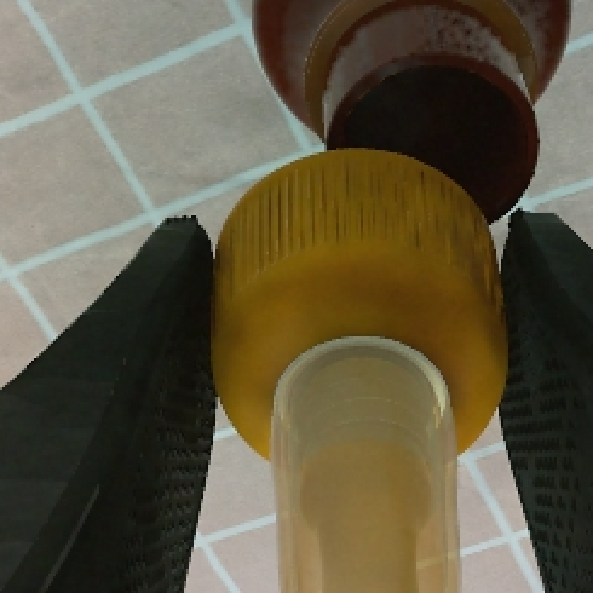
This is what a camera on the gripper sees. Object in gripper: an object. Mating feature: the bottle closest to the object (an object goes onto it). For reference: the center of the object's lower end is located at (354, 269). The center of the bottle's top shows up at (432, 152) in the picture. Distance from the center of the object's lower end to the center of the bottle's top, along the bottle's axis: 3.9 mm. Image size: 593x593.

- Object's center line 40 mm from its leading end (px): (364, 559)
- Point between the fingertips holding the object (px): (354, 287)
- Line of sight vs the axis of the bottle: 28°
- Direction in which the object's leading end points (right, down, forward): [0.01, -0.46, 0.89]
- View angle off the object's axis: 35°
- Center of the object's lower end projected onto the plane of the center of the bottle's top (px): (354, 251)
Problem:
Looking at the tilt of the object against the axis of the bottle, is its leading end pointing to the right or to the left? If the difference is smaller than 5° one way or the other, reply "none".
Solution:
none
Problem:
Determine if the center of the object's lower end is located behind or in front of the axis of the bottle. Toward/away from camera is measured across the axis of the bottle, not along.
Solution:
Behind
